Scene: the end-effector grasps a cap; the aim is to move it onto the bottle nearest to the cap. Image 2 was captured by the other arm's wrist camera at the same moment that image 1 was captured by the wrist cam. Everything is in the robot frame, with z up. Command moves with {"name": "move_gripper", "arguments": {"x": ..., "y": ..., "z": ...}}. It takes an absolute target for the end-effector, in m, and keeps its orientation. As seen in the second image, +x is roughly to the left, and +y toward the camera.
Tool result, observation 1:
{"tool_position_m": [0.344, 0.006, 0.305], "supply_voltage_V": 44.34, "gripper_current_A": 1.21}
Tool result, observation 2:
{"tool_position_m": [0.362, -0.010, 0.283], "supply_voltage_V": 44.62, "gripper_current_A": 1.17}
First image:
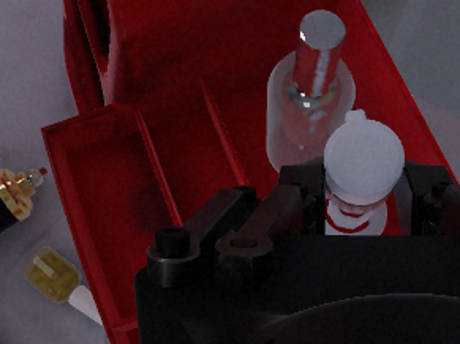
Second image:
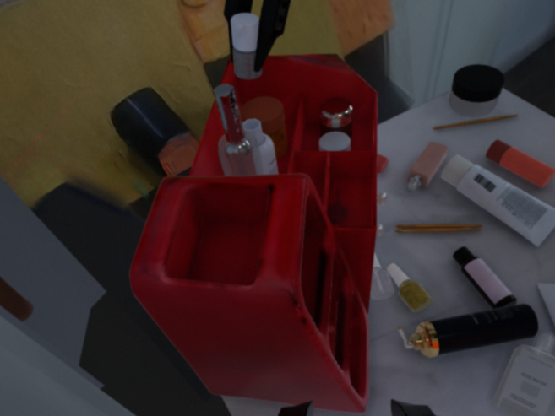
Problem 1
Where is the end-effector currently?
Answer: [0.362, -0.010, 0.283]
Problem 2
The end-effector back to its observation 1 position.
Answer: {"name": "move_gripper", "arguments": {"x": 0.344, "y": 0.006, "z": 0.305}}
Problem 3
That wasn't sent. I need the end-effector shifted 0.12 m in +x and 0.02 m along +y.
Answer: {"name": "move_gripper", "arguments": {"x": 0.482, "y": 0.010, "z": 0.283}}
